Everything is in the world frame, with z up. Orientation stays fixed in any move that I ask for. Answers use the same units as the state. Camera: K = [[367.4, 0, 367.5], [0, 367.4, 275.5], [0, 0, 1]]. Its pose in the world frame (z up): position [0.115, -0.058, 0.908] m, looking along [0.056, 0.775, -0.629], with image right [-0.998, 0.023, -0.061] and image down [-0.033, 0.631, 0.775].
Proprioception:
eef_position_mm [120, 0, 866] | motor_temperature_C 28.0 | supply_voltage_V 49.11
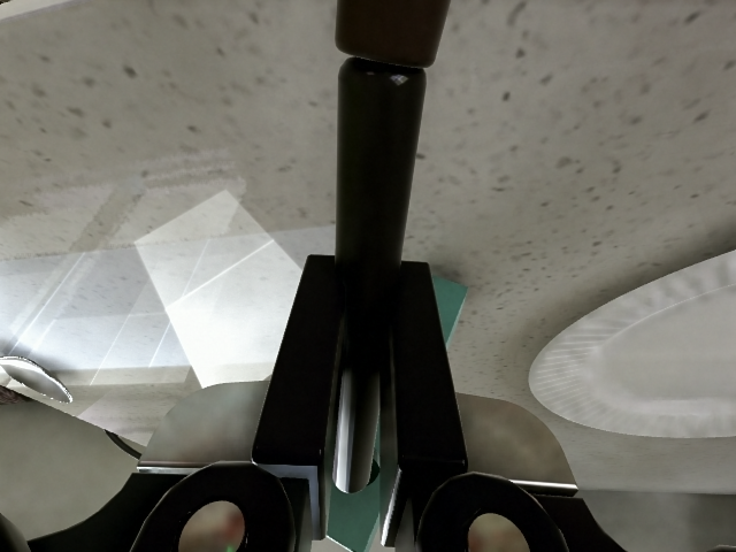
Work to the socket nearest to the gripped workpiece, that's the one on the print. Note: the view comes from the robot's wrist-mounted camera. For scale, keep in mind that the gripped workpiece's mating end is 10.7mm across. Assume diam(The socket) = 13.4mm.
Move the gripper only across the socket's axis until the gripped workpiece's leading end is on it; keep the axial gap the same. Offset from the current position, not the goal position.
[-1, 0, -6]

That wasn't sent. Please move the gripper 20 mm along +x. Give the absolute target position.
[140, 0, 866]
